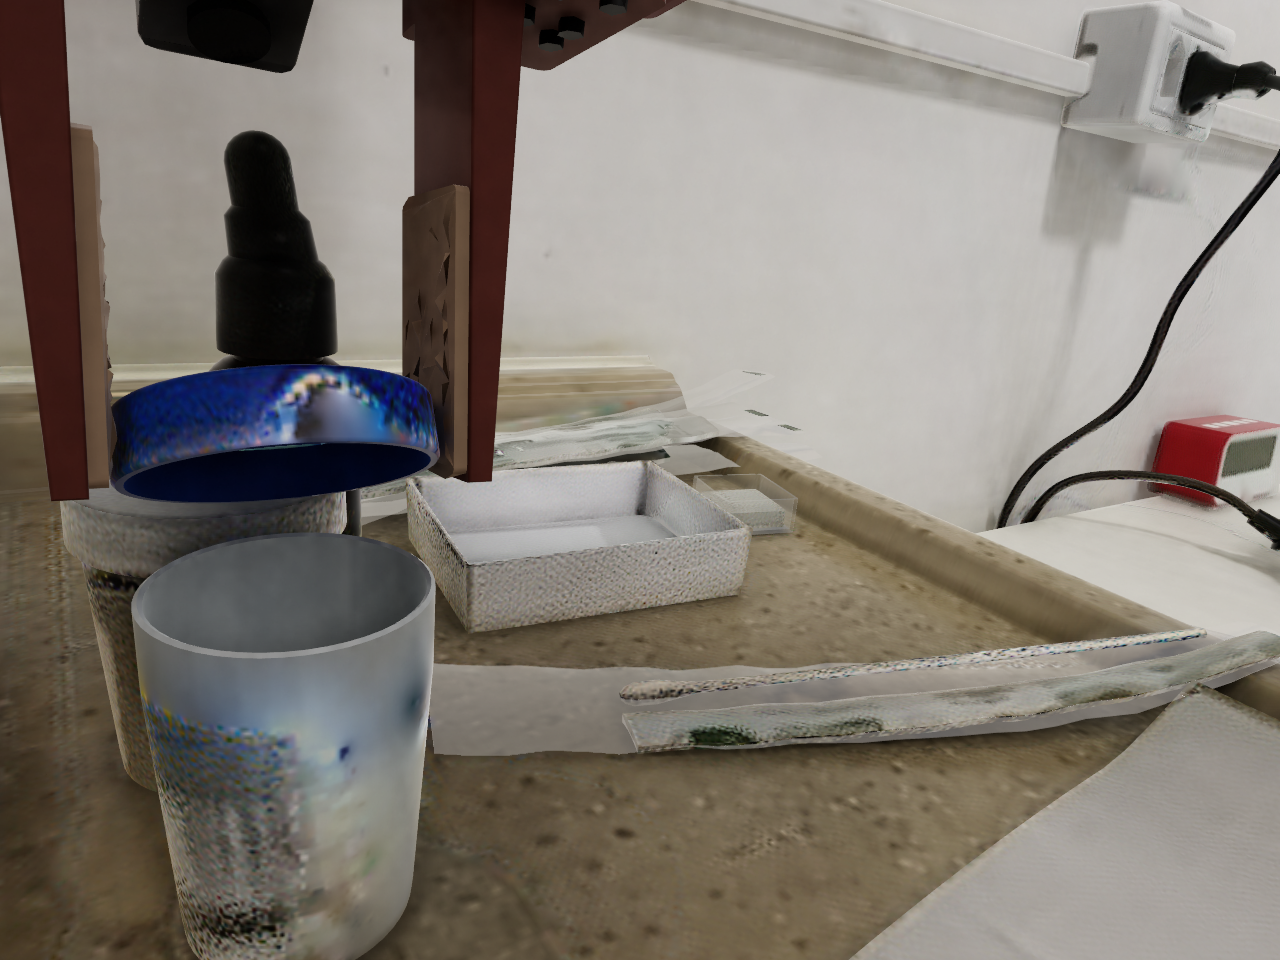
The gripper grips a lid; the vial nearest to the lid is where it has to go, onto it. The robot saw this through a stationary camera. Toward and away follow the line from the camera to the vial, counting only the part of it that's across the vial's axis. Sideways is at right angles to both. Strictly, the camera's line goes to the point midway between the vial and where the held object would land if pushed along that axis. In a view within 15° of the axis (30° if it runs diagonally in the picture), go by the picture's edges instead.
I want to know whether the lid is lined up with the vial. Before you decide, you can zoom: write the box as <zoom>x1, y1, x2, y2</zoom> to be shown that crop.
<zoom>60, 180, 580, 700</zoom>
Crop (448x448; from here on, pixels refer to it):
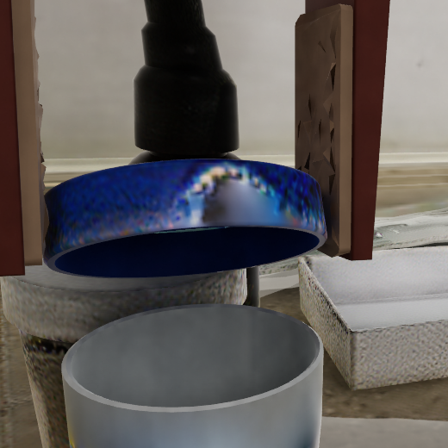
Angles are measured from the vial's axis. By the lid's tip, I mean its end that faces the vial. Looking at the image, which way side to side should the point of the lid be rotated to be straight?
Left
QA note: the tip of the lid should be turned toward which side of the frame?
Left
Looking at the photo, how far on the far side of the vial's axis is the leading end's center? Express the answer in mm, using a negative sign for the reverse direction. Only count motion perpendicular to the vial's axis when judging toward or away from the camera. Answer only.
7.5
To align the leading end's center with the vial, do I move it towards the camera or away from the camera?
Towards
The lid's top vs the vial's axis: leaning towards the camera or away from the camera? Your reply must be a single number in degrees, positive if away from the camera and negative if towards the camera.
29.1
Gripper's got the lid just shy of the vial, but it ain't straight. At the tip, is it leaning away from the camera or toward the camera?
Toward
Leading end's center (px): (195, 254)
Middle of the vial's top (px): (200, 348)
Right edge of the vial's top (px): (323, 339)
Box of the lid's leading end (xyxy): [44, 224, 327, 279]
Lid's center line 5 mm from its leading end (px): (192, 223)
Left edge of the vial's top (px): (60, 358)
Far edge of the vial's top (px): (198, 302)
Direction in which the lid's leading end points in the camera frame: [0.16, 0.98, -0.13]
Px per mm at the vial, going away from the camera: 2.8
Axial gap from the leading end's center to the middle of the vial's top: 12.4 mm
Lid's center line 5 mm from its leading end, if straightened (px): (194, 223)
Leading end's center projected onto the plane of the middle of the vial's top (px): (198, 328)
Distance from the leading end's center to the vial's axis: 7.5 mm
